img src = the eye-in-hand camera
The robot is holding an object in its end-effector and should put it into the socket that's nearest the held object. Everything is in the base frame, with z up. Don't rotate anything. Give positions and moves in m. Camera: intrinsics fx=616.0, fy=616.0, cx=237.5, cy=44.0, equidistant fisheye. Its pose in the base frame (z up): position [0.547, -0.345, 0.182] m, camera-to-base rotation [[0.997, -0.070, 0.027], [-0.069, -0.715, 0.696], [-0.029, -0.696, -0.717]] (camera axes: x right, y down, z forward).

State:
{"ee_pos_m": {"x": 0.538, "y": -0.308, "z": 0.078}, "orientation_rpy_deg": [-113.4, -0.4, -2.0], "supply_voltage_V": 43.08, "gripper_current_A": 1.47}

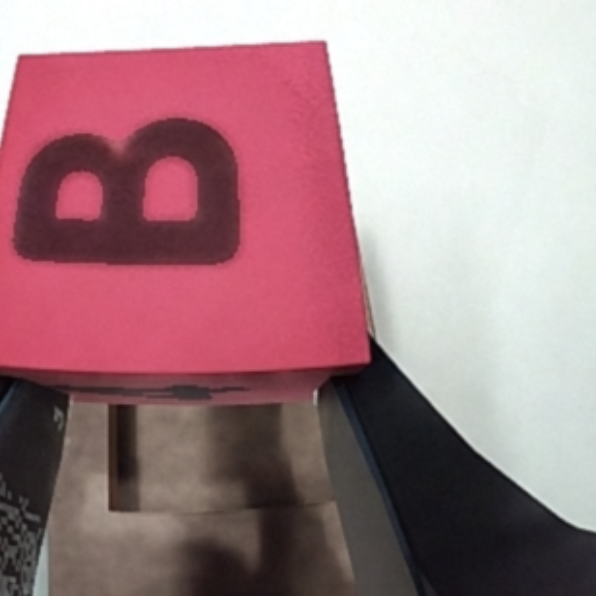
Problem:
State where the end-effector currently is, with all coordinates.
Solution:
{"x": 0.538, "y": -0.308, "z": 0.078}
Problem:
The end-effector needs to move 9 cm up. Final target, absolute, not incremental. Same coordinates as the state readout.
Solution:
{"x": 0.538, "y": -0.308, "z": 0.168}
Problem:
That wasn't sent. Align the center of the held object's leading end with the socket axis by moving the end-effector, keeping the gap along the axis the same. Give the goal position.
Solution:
{"x": 0.539, "y": -0.327, "z": 0.078}
